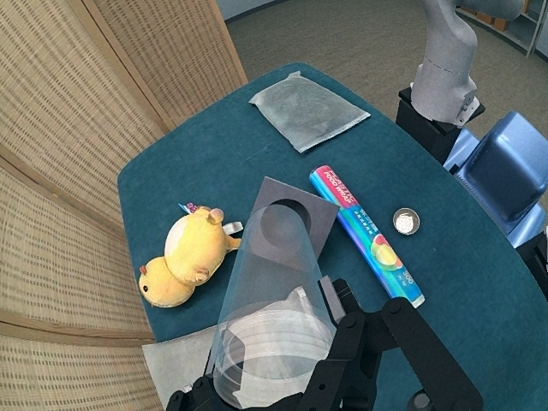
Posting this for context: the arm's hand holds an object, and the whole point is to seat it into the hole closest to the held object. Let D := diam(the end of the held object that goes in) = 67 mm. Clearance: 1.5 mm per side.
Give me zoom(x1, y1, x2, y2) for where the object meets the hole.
zoom(180, 111, 480, 411)
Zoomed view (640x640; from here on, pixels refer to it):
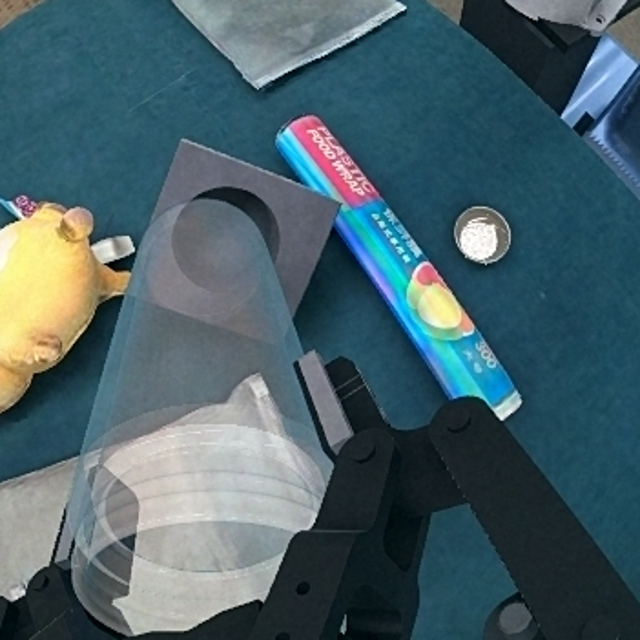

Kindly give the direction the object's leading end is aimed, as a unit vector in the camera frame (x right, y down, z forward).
[-0.01, -0.27, 0.96]

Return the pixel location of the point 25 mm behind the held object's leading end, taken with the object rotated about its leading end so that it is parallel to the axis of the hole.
(203, 272)

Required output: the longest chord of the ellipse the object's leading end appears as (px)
127

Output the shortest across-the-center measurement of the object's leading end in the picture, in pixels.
117

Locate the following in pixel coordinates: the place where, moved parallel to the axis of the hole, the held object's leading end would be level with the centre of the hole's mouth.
(200, 233)

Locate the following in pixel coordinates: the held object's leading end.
(202, 259)

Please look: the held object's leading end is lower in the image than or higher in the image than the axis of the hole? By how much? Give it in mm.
5.0 mm higher

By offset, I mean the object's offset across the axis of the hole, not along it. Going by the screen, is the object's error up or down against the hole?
The error is up on the screen.

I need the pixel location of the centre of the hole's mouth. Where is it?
(226, 241)

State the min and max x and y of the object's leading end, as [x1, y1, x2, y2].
[139, 197, 266, 315]

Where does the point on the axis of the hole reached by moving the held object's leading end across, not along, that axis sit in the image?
(233, 268)

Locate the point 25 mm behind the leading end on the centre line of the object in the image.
(203, 279)

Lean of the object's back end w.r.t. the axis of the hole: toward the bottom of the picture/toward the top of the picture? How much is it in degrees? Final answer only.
7 deg down

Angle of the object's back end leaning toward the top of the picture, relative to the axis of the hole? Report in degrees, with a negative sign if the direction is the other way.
-7
